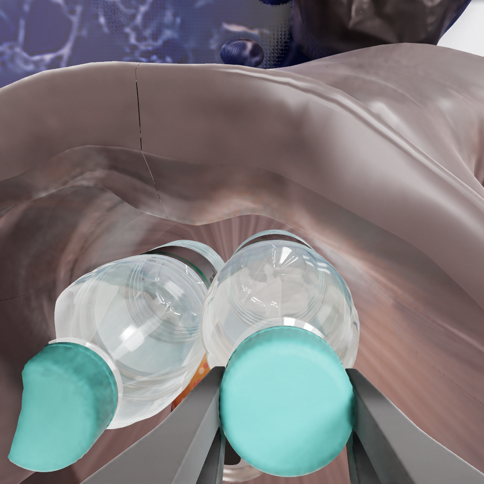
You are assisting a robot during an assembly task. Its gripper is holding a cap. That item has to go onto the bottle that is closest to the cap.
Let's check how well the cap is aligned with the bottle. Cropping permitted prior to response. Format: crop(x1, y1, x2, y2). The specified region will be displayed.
crop(180, 210, 420, 450)
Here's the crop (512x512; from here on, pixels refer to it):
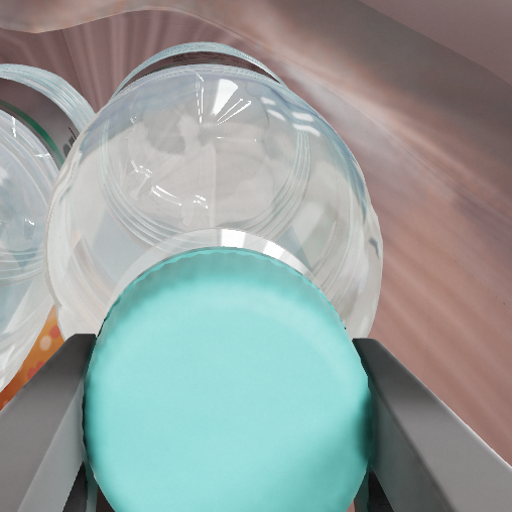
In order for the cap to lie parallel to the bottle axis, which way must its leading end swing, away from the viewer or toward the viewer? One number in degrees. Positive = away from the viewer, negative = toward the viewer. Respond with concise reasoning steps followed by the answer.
Leading end at [222, 376]
10 mm back along its center line: [224, 406]
If it were straight, that would be at [225, 414]
The difference has a component of 7.6 px toward the viewer
At about 8.9 px/mm, that's 7.6 / 8.9 = 0.9 mm
Its rear end leans asin(0.9 / 10) = 5° that way, so its leading end points away from the viewer
Final answer: -5
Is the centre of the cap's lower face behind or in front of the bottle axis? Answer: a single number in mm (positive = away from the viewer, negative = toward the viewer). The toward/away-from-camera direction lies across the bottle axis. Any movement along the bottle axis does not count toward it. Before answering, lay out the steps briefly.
Leading end at [222, 376], bottle at [218, 345]
Gap along the axis ≈ 15.2 mm
Pushed straight on, it lands at [218, 330]
Its miss has a component of 14.4 px toward the viewer
Scale that way ≈ 7.16 px/mm
Offset = 14.4 / 7.16 = 2.0 mm
Final answer: -2.0
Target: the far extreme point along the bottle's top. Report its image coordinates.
[228, 459]
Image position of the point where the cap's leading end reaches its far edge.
[233, 507]
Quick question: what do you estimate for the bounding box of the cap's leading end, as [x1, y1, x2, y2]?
[92, 245, 354, 507]
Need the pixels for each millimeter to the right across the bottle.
7.4
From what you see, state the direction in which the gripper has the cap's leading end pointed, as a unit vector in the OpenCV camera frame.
[0.07, 0.01, 1.00]
